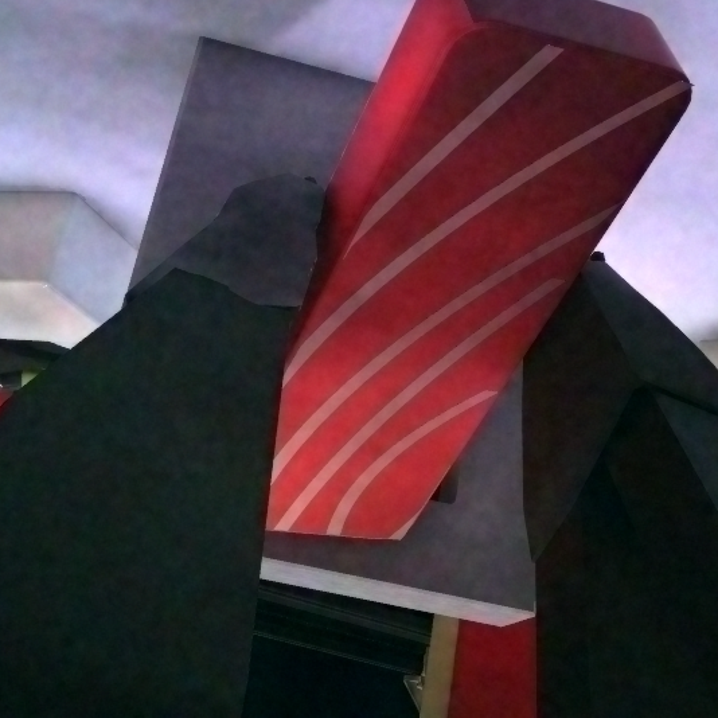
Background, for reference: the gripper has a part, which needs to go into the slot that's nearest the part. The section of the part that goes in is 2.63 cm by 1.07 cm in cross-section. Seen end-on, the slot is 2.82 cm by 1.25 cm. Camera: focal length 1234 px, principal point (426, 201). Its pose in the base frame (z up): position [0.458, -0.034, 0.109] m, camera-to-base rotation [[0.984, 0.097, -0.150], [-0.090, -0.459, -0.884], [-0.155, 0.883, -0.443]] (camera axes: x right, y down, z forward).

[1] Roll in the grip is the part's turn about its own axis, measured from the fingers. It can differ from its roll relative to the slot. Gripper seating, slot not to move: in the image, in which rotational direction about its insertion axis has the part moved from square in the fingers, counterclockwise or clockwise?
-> Counterclockwise
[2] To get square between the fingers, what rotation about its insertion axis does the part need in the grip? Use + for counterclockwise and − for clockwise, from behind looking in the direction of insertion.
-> -11°
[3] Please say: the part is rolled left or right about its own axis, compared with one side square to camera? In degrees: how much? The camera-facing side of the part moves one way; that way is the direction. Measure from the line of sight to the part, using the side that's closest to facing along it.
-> Right, 31°
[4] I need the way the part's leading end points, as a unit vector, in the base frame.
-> [-0.40, -0.79, 0.47]
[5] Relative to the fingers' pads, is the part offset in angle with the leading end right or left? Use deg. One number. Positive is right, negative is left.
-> 1
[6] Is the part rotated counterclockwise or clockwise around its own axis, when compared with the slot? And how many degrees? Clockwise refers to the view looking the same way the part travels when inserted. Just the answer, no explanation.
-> Counterclockwise, 12°
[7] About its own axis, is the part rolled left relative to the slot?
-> No
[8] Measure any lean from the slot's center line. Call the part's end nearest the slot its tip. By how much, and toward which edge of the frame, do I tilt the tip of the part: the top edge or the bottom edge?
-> 26° toward the top edge
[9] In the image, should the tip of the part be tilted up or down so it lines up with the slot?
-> up
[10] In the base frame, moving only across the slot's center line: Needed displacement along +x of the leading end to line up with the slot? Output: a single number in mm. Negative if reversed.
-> 8
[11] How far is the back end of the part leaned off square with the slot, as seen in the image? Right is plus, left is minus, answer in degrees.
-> 11°
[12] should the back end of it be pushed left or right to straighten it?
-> left
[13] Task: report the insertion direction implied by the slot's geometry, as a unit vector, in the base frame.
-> [-0.34, -0.94, 0.00]
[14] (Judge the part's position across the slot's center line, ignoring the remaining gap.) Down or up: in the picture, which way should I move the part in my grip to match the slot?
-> up
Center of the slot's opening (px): (364, 439)
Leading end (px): (302, 500)
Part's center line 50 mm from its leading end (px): (465, 212)
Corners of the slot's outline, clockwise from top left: (274, 374), (467, 418), (455, 505), (255, 462)
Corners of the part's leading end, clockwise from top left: (204, 456), (385, 475), (399, 543), (209, 528)
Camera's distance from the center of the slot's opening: 17.5 cm
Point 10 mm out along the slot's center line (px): (380, 422)
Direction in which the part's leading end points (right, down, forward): [-0.40, 0.73, 0.55]
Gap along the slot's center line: 9 mm
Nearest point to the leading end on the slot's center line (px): (379, 423)
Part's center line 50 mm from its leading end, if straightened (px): (389, 398)
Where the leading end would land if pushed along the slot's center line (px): (291, 513)
